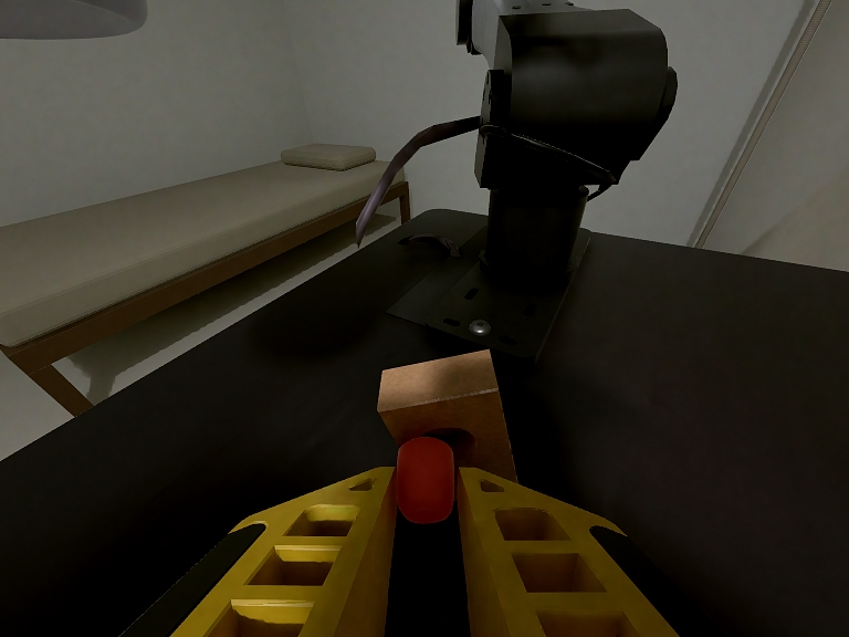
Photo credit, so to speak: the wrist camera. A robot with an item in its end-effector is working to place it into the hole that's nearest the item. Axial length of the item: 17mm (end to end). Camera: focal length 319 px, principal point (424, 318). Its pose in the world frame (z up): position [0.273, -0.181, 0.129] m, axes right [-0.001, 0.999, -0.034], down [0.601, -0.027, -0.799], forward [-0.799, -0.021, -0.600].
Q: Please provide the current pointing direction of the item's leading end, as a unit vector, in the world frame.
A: [-1.00, 0.01, -0.08]

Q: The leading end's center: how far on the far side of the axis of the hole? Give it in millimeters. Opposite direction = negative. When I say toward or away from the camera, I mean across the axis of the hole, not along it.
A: -1.9

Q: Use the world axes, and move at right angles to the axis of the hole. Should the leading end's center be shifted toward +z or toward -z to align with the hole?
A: -z

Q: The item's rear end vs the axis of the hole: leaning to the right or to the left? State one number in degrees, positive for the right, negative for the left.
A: 0

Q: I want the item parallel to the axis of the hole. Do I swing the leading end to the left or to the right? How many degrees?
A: 0 degrees

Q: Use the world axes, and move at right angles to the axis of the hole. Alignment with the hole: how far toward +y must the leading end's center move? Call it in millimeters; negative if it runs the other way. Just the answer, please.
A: 6.3

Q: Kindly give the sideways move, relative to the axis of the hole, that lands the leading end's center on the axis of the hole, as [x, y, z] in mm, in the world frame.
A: [0.0, 6.3, -1.9]

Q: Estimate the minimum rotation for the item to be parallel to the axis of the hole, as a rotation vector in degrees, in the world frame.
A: [0, 5, 0]

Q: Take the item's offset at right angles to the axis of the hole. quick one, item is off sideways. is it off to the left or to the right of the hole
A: to the left

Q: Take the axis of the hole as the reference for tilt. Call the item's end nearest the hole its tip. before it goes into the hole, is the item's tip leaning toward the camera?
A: no

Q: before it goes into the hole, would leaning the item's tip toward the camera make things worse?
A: no
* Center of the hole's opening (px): (446, 445)
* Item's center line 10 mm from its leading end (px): (425, 487)
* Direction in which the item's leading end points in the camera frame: [0.01, -0.54, 0.84]
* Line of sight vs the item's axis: 55 degrees
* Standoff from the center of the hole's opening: 3.4 mm
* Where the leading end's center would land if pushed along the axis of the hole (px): (425, 442)
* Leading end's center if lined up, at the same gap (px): (446, 456)
